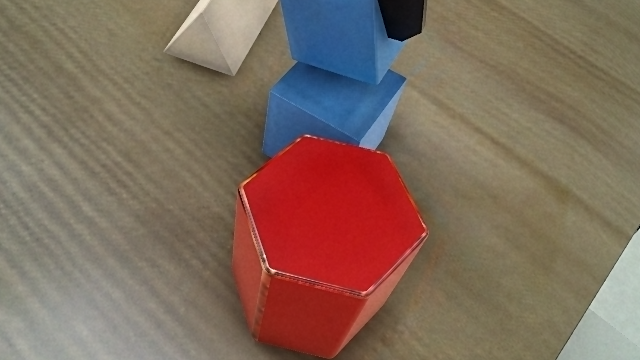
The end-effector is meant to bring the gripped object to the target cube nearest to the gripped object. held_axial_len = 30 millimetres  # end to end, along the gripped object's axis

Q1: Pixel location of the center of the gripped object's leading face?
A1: (356, 40)
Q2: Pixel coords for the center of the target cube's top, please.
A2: (340, 83)
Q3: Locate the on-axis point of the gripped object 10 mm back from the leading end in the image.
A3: (354, 11)
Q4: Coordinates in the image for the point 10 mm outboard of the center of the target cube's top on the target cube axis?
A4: (347, 57)
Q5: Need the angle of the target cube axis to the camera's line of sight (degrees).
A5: 45°
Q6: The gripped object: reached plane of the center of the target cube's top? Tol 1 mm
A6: no
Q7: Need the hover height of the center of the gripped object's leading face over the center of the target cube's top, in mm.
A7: 7.7 mm
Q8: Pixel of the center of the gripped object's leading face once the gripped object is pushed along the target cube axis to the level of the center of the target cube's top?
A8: (350, 60)
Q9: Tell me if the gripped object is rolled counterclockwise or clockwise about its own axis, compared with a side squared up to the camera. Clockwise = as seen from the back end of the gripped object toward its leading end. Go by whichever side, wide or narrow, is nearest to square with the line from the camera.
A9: clockwise
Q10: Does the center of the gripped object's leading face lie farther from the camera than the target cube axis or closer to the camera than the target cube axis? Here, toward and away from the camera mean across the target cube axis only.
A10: farther
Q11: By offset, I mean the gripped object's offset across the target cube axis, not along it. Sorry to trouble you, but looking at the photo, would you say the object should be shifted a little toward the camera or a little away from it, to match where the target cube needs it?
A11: toward
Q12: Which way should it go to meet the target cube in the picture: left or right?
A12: Left
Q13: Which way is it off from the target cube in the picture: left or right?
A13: Right
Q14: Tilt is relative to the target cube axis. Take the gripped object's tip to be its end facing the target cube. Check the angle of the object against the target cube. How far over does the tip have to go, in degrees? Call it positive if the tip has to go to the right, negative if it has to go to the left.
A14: -15°
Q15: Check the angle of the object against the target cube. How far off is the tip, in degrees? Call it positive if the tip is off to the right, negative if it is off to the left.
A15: +15°
